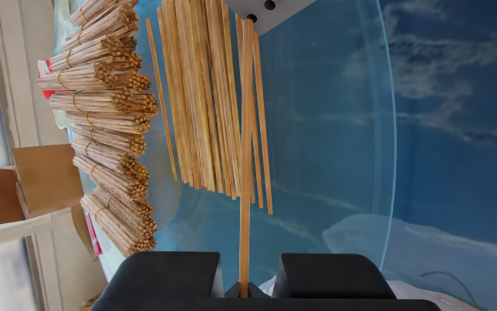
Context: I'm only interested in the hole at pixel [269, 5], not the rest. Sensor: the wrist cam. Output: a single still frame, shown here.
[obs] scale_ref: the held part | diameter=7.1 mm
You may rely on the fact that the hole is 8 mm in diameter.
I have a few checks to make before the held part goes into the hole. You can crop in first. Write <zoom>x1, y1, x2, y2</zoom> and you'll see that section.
<zoom>200, 0, 300, 100</zoom>
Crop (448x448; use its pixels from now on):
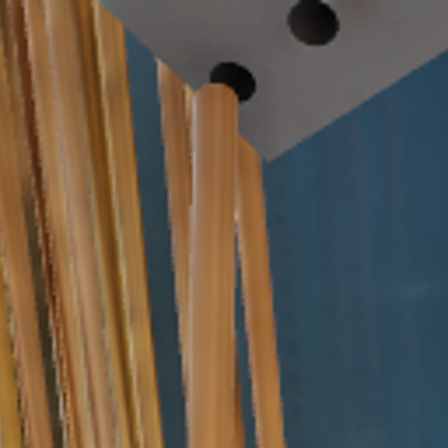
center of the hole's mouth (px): (313, 23)
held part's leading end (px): (216, 97)
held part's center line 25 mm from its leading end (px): (213, 239)
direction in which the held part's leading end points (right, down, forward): [0.02, -0.99, 0.14]
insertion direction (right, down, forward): [0.23, -0.93, 0.28]
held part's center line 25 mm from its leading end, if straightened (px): (178, 221)
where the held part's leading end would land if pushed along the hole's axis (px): (228, 56)
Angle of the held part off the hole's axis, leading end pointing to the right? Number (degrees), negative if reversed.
-14
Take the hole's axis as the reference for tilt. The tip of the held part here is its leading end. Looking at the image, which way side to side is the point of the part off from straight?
Left
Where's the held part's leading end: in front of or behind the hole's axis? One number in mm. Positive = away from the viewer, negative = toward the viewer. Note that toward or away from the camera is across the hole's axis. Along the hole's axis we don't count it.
11.2
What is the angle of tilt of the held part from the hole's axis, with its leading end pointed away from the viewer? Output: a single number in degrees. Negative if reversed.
-6
